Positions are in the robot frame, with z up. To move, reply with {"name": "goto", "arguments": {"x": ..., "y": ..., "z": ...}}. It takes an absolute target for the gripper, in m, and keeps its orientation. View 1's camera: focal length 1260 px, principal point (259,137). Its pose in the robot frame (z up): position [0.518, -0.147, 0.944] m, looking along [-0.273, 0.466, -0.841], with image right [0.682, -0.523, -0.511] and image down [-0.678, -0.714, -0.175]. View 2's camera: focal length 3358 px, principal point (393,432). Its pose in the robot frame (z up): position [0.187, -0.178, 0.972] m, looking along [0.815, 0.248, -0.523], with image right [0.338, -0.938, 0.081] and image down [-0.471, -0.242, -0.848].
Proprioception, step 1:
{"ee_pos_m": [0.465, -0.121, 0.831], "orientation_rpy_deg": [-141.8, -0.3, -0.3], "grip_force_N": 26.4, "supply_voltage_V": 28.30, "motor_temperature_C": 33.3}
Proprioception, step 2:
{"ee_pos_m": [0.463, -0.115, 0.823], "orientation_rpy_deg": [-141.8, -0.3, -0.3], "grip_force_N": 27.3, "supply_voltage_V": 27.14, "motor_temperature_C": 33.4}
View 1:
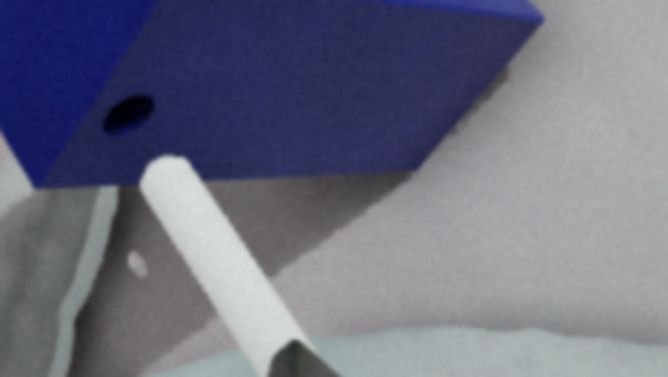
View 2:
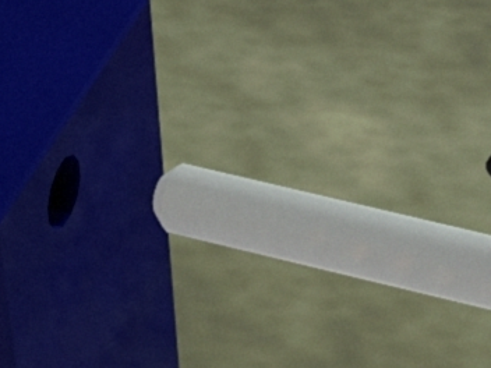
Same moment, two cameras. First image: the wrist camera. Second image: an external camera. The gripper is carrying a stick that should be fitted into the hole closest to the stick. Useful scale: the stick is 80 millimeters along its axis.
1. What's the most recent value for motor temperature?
33.4 C

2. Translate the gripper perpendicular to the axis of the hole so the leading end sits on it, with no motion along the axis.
{"name": "goto", "arguments": {"x": 0.463, "y": -0.115, "z": 0.821}}
